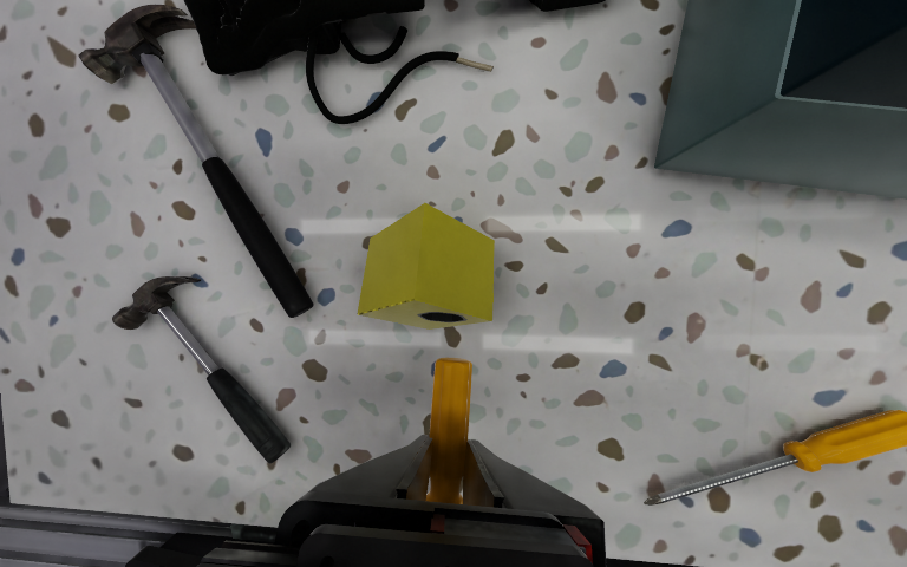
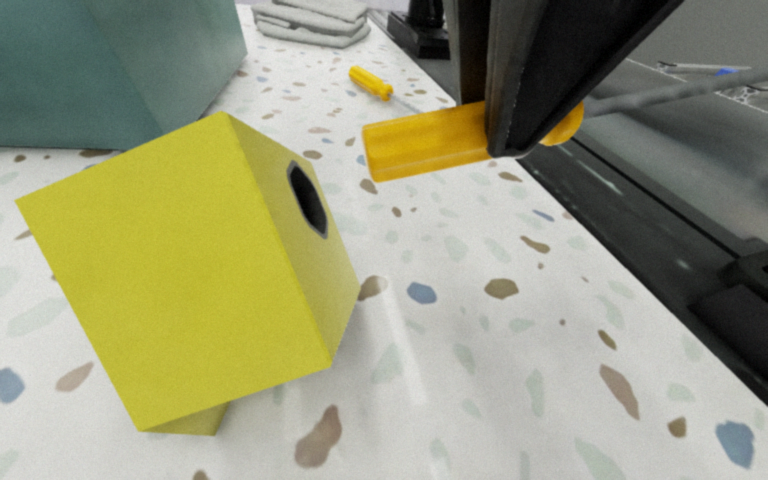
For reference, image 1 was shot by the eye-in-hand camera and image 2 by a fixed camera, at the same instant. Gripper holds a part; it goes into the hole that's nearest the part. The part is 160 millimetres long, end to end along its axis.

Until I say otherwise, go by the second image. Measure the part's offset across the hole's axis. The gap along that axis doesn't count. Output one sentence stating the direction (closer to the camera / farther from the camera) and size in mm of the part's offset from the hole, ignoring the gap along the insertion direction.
The part is 5 mm farther from the camera.
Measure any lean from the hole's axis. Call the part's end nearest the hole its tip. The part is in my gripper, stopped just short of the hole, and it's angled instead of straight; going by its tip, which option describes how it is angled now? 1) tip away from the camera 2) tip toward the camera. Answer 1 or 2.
2
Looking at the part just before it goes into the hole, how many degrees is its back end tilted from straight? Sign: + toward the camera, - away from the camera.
-5.1°
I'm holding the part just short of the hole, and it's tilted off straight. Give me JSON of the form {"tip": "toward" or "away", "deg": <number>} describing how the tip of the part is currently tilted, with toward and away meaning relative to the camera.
{"tip": "toward", "deg": 5.1}
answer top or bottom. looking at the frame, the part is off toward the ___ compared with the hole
top
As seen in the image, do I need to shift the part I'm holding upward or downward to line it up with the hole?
downward
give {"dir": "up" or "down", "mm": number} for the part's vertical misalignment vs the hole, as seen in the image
{"dir": "up", "mm": 6}
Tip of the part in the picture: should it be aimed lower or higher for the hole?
lower
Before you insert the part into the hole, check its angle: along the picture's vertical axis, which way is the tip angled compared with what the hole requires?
Up
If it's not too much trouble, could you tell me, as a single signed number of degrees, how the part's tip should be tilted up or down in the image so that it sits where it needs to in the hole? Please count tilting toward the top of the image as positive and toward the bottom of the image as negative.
-9.4°
